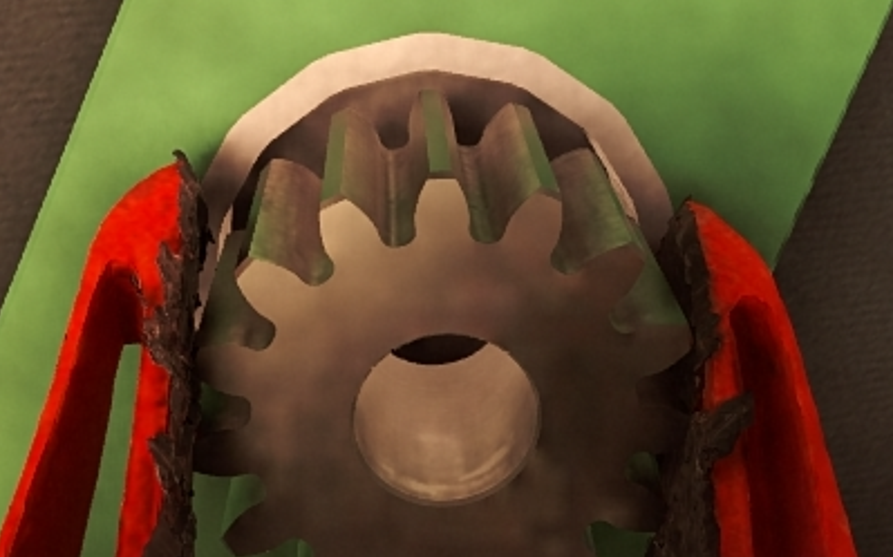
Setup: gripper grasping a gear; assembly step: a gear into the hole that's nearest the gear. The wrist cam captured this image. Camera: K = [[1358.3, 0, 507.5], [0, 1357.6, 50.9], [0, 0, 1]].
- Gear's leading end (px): [434, 294]
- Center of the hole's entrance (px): [433, 283]
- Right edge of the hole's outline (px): [643, 243]
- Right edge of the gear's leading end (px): [643, 257]
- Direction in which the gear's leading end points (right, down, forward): [-0.09, -0.23, 0.97]
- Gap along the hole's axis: 0.27 cm
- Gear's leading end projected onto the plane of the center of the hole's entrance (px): [433, 285]
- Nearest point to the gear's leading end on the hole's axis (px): [434, 291]
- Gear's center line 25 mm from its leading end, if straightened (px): [451, 392]
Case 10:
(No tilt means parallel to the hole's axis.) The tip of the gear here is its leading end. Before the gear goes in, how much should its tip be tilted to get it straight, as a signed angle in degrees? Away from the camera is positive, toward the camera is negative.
+5°
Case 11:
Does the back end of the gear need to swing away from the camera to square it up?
No
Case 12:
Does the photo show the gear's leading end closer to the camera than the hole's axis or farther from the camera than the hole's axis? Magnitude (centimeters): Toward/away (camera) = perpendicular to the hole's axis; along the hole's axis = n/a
Farther, 0.03 cm
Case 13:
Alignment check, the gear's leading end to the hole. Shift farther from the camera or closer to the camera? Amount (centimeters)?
Closer, 0.03 cm
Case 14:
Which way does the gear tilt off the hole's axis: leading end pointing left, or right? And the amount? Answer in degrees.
Right, 2°
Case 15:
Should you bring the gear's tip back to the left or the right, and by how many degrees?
The left, 2°
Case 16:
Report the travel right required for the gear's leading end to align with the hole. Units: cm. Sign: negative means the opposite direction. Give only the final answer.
0.01
